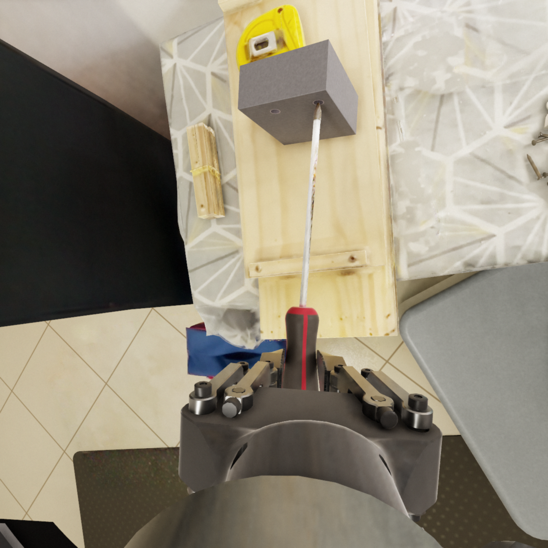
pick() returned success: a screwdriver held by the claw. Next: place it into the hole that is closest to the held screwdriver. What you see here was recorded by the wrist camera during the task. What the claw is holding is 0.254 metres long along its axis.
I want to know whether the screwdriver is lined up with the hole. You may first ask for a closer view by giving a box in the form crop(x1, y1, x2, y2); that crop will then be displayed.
crop(270, 90, 370, 190)
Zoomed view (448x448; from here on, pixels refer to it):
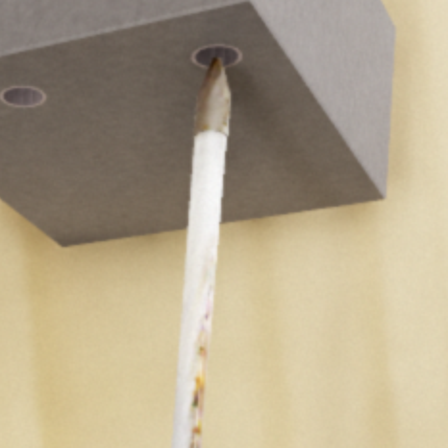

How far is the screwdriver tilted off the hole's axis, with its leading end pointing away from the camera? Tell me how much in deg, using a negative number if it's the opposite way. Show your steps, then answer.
If it were straight, the screwdriver would be seen about 63° from end-on
It's seen about 61° from end-on
Its tail end leans 63 - 61 = 2° closer to the camera, so its leading end points farther from the camera
Final answer: +2

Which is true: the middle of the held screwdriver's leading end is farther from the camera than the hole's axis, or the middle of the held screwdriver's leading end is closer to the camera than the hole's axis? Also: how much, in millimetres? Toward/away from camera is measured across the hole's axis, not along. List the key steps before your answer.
Leading end at (216, 59), hole at (216, 56)
Gap along the axis ≈ 0.7 mm
Pushed straight in, it lands at (216, 55)
Its miss has a component of 1.3 px closer to the camera
Scale that way ≈ 3.2 px/mm
Offset = 1.3 / 3.2 = 0.4 mm
Final answer: closer, 0.4 mm
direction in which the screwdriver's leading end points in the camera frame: [0.05, -1.00, 0.03]
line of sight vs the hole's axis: 63°
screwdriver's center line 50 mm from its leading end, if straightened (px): (198, 376)
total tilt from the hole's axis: 3°
